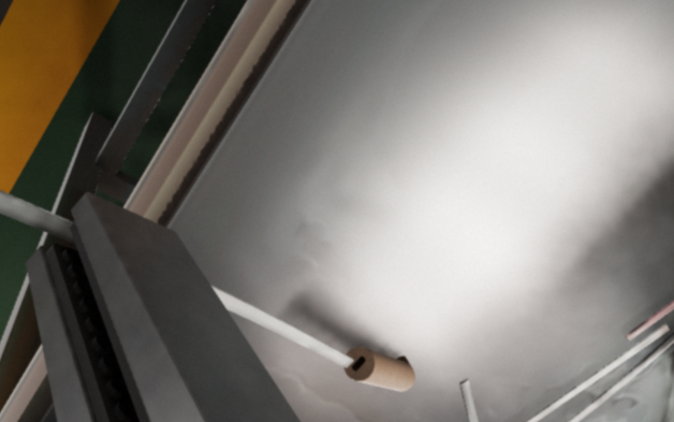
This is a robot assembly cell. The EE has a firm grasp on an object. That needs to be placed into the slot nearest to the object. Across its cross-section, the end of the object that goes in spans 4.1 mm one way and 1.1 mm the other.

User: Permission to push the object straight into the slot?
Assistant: No. Tilt the object's back end 4 degrees down in the image and 6 degrees closer to the camera, pivoting on its leading end. Move the object 1 mm up in the image and 2 mm closer to the camera. Then slide it straight in.
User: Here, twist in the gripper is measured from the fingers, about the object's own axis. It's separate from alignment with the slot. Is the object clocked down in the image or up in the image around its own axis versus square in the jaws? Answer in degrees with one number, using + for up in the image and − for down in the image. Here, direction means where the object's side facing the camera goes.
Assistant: 4
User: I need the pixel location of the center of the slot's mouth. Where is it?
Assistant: [358, 363]
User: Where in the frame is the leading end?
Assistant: [349, 363]
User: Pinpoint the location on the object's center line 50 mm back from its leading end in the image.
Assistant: [243, 314]
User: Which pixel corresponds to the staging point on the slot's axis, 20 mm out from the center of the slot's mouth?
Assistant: [328, 354]
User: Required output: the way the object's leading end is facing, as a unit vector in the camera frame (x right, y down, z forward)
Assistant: [0.61, 0.40, 0.69]
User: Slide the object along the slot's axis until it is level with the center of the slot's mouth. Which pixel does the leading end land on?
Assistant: [353, 364]
